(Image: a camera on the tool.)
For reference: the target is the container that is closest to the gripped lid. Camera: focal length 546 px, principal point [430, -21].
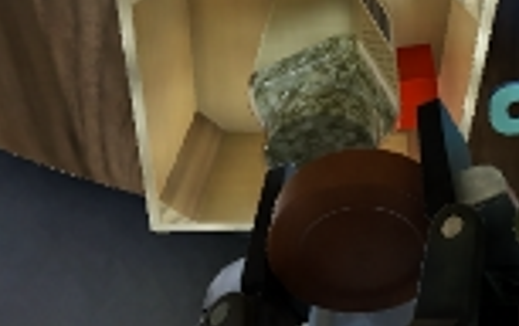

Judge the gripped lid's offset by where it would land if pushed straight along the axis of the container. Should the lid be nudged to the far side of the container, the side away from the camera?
Yes

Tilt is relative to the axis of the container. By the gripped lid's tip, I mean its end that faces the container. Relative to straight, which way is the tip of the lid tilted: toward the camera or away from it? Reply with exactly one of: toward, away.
away

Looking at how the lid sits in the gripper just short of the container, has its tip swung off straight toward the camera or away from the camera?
Its tip has swung 3° away from the camera.

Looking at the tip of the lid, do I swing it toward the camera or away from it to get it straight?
Toward

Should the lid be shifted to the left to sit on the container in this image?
Yes

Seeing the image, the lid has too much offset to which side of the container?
The right

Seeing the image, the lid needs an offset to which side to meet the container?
The left
